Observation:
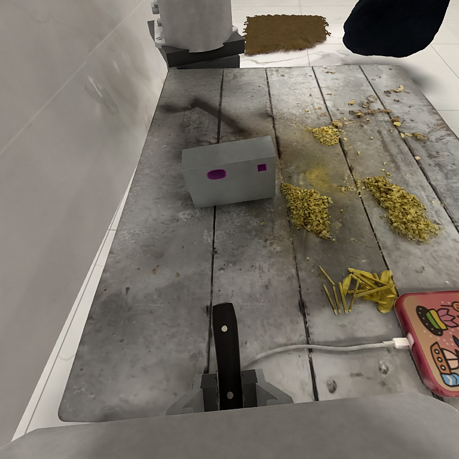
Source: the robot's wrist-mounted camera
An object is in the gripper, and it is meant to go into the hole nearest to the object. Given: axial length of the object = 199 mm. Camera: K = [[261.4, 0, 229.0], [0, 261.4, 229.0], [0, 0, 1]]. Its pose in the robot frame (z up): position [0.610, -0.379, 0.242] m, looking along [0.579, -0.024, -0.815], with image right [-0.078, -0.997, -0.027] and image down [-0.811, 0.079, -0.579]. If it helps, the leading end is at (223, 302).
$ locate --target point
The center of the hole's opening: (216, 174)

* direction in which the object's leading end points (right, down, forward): [-0.08, -0.87, 0.48]
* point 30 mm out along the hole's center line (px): (218, 195)
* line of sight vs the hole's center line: 43°
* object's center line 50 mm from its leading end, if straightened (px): (228, 377)
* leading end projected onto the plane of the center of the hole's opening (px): (214, 177)
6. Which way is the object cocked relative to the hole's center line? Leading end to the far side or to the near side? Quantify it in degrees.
near side, 7°
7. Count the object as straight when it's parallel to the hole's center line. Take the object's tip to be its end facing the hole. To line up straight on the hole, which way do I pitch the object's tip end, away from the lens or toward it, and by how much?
Away from the lens, 7°
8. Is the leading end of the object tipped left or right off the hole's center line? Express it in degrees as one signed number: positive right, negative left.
0
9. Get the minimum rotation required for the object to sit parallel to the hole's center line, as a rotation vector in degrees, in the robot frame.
[0, 7, 0]
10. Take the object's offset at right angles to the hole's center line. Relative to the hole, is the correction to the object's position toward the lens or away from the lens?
Toward the lens
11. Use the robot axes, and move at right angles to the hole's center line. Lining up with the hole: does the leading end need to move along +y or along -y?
-y
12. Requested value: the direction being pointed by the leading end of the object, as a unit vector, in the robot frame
[0.99, 0.00, 0.12]
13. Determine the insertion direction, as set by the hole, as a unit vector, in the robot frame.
[1.00, 0.00, 0.00]
